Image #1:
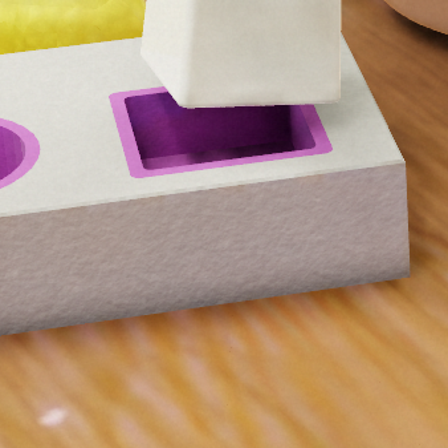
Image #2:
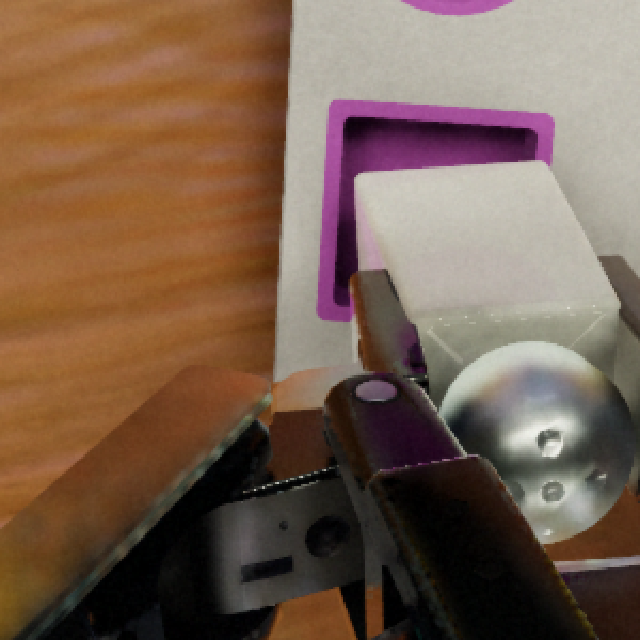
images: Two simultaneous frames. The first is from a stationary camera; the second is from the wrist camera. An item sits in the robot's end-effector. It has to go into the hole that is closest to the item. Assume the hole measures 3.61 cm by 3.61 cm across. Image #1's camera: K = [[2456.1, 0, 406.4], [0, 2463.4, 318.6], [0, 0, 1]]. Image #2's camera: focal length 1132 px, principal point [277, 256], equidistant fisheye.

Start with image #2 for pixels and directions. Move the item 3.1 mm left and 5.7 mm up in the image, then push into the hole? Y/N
No. Tilt the item's rear end 5° left and 9° up in the image, pivoting on its leading end. Twist it 7° clockwise, as seen from its rear end. Then make that move, and slide it straight in.
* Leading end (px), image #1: [238, 79]
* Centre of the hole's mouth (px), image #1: [218, 122]
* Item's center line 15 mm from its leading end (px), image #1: [242, 11]
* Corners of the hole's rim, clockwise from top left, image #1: [122, 97], [286, 76], [317, 147], [144, 170]
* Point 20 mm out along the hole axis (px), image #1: [210, 35]
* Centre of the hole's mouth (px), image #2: [434, 218]
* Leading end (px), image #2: [453, 257]
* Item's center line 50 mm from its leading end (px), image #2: [508, 383]
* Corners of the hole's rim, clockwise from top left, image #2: [344, 115], [538, 128], [520, 317], [332, 305]
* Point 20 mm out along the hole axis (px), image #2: [442, 239]
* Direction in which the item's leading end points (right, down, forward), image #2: [-0.01, -0.36, 0.93]
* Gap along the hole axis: 7.6 mm
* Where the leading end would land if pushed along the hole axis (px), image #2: [450, 248]
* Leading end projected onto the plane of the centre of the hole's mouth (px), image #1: [241, 112]
